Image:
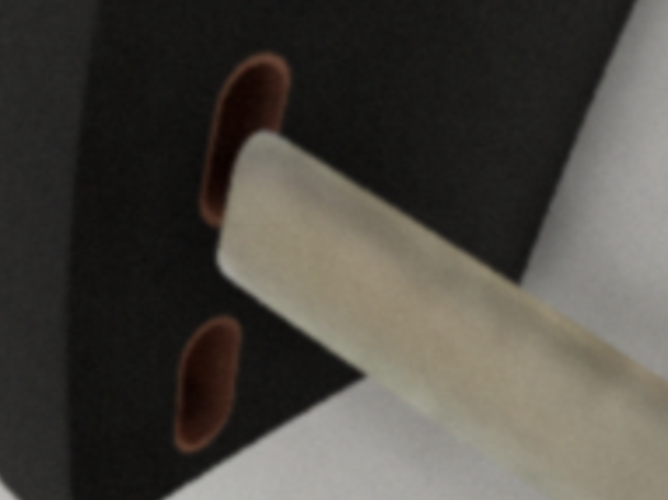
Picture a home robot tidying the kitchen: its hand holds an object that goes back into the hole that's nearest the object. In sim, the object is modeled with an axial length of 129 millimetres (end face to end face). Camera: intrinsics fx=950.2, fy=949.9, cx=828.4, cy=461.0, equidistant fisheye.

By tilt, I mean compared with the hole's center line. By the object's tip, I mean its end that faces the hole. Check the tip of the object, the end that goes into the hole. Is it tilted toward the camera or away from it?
Toward the camera
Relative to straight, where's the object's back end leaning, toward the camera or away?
It's leaning away from the camera.
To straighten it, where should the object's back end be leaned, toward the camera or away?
It should be leaned toward the camera.
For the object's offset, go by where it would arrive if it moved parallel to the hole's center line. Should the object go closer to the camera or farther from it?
Farther
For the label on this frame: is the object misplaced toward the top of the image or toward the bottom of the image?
Bottom
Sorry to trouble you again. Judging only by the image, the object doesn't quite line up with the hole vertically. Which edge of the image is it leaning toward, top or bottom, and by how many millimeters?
Bottom, 4.1 mm
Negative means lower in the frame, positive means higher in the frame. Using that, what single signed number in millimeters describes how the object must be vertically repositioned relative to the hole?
+4.1 mm
